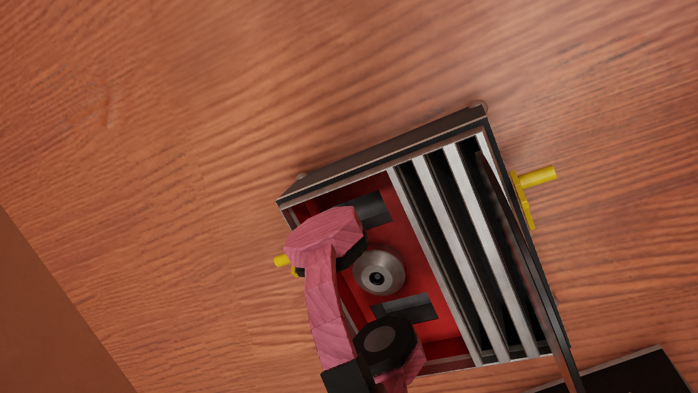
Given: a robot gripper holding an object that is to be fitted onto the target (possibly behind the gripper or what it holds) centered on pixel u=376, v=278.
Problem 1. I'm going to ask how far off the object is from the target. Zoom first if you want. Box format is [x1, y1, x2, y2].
[160, 133, 420, 393]
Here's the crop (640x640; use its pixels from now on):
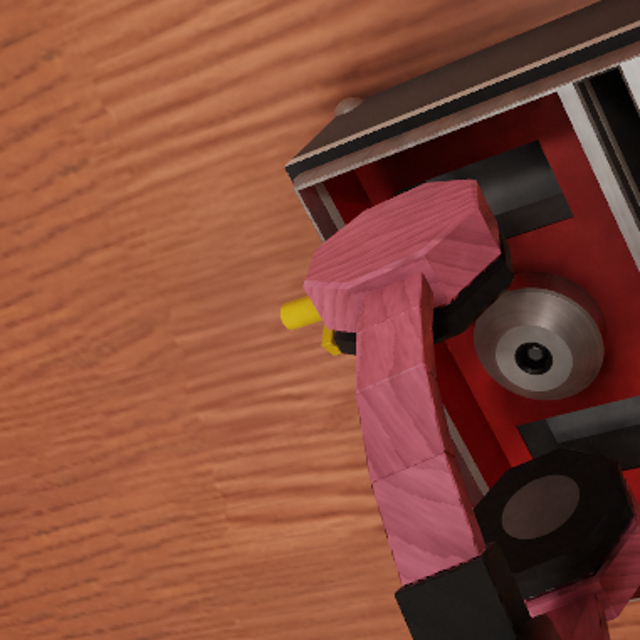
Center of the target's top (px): x=533, y=358
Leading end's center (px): x=485, y=363
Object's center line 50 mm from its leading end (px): x=492, y=480
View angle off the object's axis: 30 deg
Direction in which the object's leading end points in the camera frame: [-0.01, -0.31, 0.95]
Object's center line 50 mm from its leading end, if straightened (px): x=436, y=492
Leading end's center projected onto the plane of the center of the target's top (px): x=494, y=338
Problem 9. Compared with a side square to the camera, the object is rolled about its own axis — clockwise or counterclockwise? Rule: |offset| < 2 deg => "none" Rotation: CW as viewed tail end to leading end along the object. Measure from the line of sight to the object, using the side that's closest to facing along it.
Counterclockwise
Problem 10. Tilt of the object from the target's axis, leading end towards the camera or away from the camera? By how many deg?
Away, 9 deg
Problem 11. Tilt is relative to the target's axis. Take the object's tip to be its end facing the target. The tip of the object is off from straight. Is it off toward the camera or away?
away
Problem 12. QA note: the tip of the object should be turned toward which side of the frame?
Right
